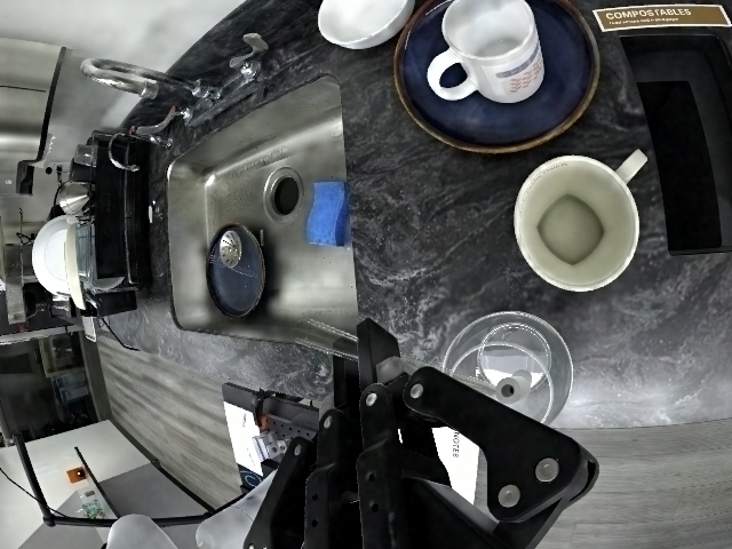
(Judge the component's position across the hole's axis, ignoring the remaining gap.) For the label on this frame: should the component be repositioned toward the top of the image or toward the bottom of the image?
Bottom
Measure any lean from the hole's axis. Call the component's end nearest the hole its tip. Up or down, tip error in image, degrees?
Down 8°
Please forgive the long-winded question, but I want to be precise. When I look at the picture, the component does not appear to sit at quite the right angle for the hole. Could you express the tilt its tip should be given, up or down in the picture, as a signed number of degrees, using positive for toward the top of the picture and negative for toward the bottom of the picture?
+8°
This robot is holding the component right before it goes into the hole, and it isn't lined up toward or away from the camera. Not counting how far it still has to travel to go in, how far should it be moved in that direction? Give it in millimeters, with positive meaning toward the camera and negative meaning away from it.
+8.8 mm
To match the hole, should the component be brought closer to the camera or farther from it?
Closer
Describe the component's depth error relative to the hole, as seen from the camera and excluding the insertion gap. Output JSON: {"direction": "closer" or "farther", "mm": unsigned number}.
{"direction": "farther", "mm": 8.8}
